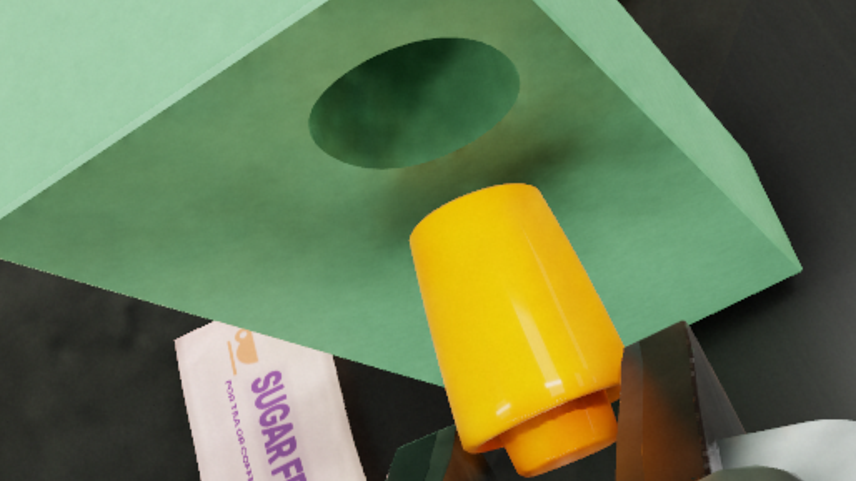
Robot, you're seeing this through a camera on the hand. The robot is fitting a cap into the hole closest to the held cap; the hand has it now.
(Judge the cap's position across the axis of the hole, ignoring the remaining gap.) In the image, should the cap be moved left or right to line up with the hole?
Left

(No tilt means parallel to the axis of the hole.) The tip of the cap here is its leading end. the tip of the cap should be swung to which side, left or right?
right

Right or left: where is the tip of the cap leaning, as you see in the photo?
left

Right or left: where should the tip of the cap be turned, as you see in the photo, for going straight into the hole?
right

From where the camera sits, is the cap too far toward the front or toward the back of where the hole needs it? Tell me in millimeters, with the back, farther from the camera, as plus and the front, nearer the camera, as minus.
+13.3 mm

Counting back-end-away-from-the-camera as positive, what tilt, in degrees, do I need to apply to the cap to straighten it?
-8 degrees

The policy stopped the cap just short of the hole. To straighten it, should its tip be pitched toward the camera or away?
Its tip should be pitched away from the camera.
